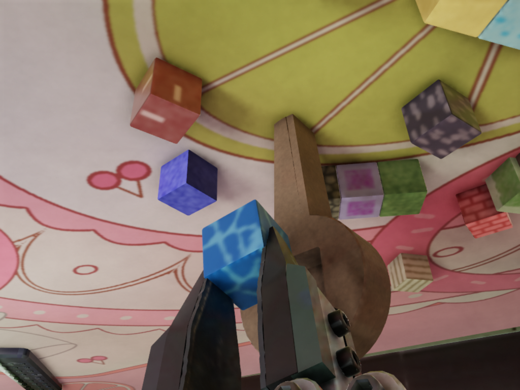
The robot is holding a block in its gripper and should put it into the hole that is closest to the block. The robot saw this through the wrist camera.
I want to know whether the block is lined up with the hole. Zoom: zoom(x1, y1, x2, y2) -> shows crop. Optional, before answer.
zoom(180, 180, 390, 390)
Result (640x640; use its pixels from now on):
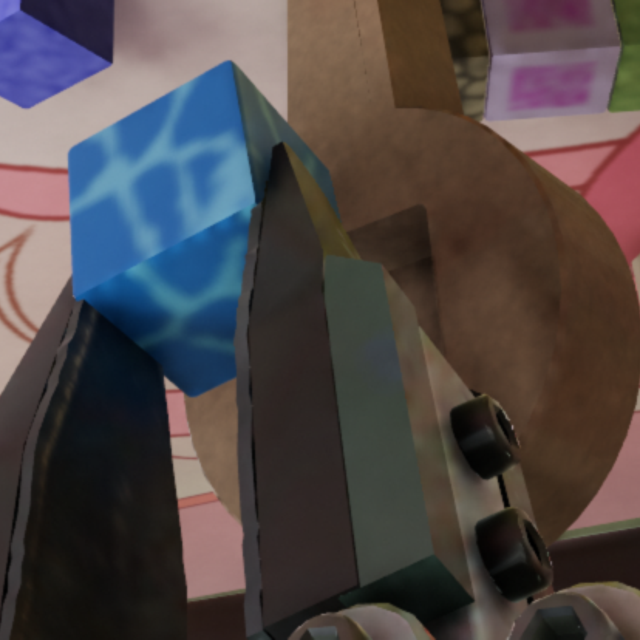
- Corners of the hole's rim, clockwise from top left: (274, 260), (425, 201), (447, 385), (283, 436)
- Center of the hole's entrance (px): (354, 318)
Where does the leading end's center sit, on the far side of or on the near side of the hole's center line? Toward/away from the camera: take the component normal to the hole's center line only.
Near side
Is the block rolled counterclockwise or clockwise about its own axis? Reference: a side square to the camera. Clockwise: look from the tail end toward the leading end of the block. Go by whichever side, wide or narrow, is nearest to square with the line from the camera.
Clockwise
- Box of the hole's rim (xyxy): [274, 201, 447, 436]
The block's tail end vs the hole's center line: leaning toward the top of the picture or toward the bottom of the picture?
Up
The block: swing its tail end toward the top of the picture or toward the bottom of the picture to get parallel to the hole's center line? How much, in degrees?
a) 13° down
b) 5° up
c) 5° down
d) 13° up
a
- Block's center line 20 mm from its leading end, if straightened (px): (128, 214)
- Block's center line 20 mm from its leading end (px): (153, 172)
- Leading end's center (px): (263, 282)
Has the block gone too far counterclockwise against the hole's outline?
Yes
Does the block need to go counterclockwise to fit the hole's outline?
No
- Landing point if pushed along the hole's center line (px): (369, 335)
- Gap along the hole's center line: 19 mm
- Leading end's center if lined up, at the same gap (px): (249, 265)
